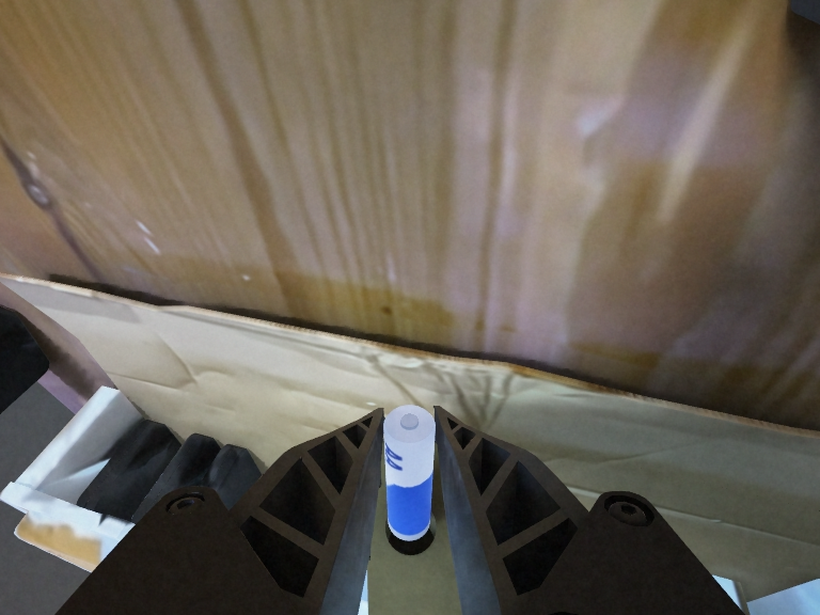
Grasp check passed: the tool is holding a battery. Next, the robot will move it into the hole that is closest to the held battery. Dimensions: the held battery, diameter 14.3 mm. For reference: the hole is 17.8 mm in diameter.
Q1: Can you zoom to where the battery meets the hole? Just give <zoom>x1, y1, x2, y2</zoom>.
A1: <zoom>290, 415, 490, 615</zoom>
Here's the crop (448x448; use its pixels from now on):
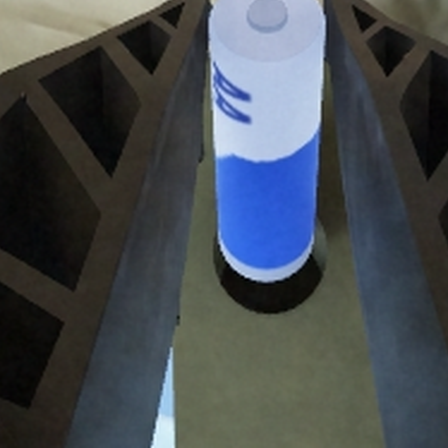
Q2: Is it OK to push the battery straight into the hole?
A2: No. Tilt the battery's rear end 11.0 deg nearer to the camera, pivoting on its leading end. Then slide it straight in.
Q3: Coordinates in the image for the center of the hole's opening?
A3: (270, 249)
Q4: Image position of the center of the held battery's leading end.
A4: (266, 236)
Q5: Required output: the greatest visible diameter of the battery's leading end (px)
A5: 95 px
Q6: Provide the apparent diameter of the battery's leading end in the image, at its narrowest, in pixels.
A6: 93 px
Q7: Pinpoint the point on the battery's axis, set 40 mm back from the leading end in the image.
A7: (267, 64)
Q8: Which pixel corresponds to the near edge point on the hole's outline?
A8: (273, 314)
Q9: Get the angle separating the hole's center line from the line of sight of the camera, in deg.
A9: 17.5 deg
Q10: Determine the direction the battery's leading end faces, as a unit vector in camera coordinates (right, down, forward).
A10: [0.00, 0.84, 0.55]
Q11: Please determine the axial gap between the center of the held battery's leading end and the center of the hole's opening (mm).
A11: 6 mm
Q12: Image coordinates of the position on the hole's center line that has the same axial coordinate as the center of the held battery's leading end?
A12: (269, 236)
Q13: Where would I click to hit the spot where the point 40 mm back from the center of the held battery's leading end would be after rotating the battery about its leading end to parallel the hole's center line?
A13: (260, 120)
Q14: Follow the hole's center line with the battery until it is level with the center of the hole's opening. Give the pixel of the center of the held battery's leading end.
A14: (267, 249)
